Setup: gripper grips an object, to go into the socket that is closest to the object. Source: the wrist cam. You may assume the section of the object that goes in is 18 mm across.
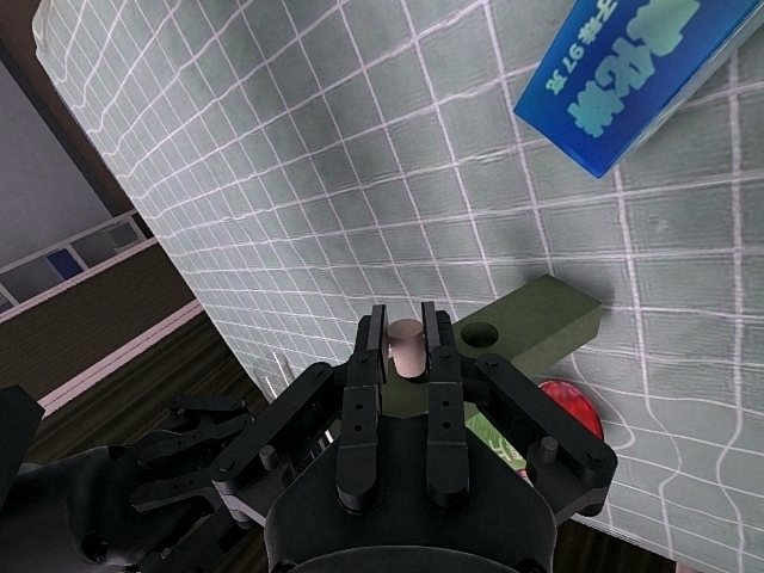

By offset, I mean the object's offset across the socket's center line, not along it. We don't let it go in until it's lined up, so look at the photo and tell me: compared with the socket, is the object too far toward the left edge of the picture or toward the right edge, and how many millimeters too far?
Toward the left edge, 4.7 mm
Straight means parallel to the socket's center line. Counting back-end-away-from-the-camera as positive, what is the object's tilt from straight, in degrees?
10 degrees
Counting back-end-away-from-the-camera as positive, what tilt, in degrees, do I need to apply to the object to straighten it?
-10 degrees
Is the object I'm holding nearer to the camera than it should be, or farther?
It's nearer than it should be.
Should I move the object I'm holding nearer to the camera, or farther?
I should move it farther.
